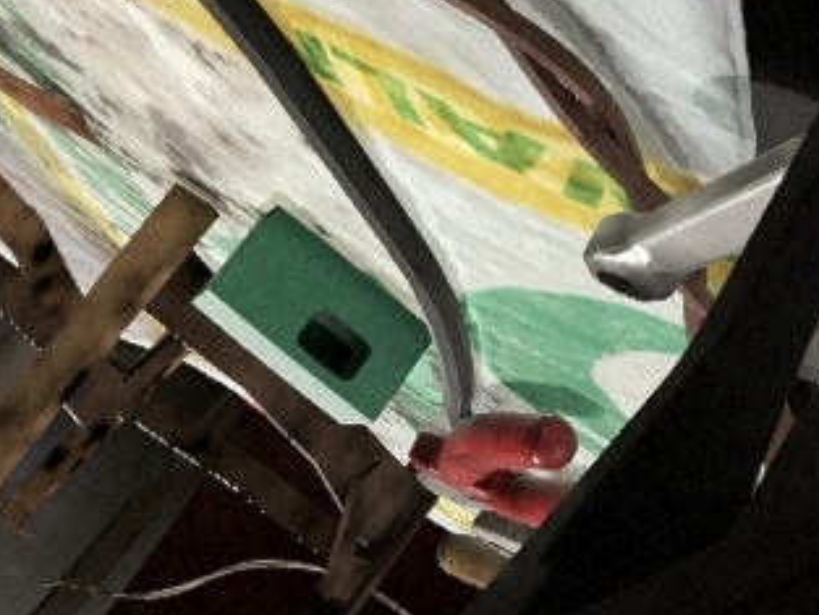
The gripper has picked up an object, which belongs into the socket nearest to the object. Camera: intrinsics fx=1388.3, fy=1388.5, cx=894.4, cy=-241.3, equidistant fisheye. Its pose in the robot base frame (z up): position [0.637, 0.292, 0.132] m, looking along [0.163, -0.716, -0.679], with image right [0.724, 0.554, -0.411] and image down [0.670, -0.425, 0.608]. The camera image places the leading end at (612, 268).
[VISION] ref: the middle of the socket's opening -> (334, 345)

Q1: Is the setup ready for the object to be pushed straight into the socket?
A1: No. Swing the object's back end 4.4° left and 5.7° down in the image, pivoting on its leading end. Twist it 5.9° clockwise, as seen from its back end. Then slide it straight in.

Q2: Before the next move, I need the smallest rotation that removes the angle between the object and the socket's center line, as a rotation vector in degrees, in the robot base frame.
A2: [7, 0, 1]

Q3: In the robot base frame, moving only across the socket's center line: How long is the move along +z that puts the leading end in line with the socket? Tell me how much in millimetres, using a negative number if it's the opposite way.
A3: 0

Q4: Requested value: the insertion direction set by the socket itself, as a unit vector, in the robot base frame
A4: [0.00, -1.00, 0.00]
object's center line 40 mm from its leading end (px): (763, 200)
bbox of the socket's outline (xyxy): [292, 303, 375, 386]
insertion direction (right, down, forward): [-0.55, 0.43, 0.72]
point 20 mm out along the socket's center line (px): (349, 341)
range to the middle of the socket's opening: 39.8 cm

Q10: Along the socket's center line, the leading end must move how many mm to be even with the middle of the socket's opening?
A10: Can't tell exactly from nearly end-on: about 190 to 231 mm. A look from the side would help.
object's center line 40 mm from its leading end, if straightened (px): (741, 228)
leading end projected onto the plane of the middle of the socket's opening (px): (332, 345)
